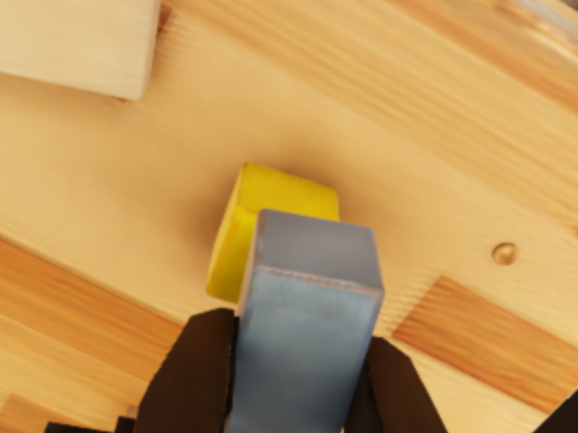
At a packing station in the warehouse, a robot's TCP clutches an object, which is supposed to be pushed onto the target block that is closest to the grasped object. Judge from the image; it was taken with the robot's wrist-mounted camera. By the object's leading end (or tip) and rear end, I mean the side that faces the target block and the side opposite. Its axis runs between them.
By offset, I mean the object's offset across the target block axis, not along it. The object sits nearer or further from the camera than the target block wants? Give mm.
Further, 5.6 mm.
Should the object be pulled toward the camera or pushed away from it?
pulled
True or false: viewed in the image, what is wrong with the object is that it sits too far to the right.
True
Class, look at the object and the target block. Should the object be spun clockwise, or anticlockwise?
clockwise
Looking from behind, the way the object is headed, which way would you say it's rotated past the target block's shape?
Counterclockwise.
